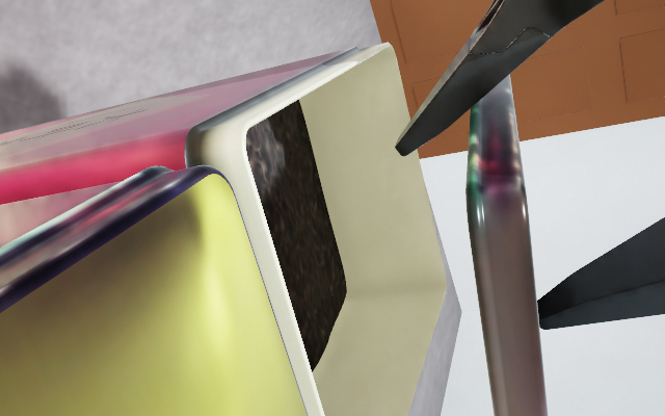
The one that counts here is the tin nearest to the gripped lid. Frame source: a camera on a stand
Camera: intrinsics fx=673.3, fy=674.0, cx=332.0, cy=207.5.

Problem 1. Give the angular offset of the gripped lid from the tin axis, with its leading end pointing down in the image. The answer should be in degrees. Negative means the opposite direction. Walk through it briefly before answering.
Leading end at (489,257)
10 mm back along its center line: (524,254)
If it were straight, that would be at (524,252)
The difference has a component of 1.4 px down in the image
At about 3.49 px/mm, that's 1.4 / 3.49 = 0.4 mm
Its tail end leans asin(0.4 / 10) = 2° that way, so its leading end points up in the image
Answer: -2
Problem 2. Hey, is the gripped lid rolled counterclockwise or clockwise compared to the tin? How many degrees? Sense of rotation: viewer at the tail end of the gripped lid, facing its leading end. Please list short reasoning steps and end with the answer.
Across its leading end, its midline runs from (470,101) to (505,386)
Matched to the tin, that would run from (470,98) to (505,395)
So it's rolled about 5° counterclockwise
Answer: 5° counterclockwise
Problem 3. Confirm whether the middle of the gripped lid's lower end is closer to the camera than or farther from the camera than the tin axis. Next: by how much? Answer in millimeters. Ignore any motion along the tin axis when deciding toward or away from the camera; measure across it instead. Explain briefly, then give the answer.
Leading end at (489,257), tin at (381,236)
Gap along the axis ≈ 22.6 mm
Pushed straight on, it lands at (414,265)
Its miss has a component of 29.5 px farther from the camera
Scale that way ≈ 0.96 px/mm
Offset = 29.5 / 0.96 = 30.7 mm
Answer: 30.7 mm farther
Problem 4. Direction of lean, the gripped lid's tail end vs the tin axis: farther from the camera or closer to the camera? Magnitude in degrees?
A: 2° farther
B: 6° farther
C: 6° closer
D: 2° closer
B
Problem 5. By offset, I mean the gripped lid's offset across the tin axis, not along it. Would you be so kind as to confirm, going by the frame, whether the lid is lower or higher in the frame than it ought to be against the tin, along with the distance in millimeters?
Lower, 9.3 mm
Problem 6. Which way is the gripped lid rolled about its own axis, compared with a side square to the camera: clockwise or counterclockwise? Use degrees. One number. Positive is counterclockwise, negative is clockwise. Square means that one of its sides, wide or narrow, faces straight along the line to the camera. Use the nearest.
29
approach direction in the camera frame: [-0.92, 0.14, 0.36]
